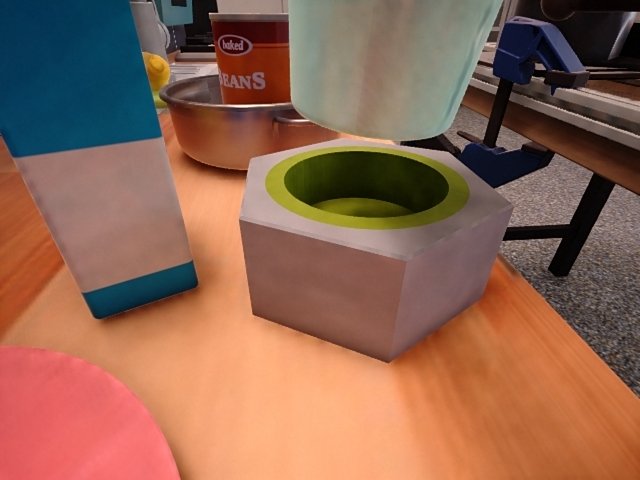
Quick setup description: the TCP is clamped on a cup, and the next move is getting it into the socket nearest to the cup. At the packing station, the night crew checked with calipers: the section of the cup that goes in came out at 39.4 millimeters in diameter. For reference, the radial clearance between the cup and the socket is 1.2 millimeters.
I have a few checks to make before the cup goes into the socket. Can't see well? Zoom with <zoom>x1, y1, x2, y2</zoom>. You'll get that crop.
<zoom>190, 0, 580, 390</zoom>
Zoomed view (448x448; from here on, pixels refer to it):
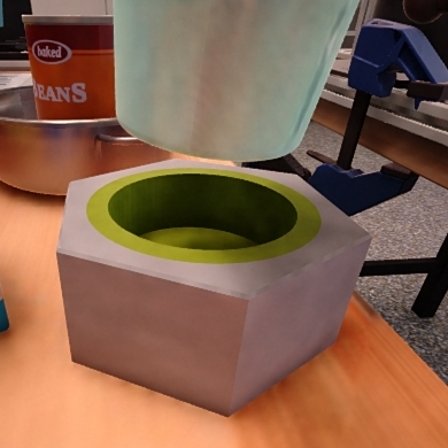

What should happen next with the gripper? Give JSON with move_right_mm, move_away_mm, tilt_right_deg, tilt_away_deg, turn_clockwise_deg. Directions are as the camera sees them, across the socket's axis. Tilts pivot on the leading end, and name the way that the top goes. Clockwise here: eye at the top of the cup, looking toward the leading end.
{"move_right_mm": 0.1, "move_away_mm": -0.8, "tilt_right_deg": -6, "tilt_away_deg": 3, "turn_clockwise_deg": 0}
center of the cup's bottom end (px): [206, 130]
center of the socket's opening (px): [200, 204]
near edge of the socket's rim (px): [196, 249]
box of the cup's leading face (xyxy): [116, 106, 297, 165]
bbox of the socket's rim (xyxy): [107, 173, 296, 250]
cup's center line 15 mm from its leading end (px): [221, 47]
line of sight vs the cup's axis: 74.4°
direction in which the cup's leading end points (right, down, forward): [-0.10, 0.80, 0.60]
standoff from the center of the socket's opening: 16 mm
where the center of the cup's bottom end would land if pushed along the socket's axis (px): [200, 202]
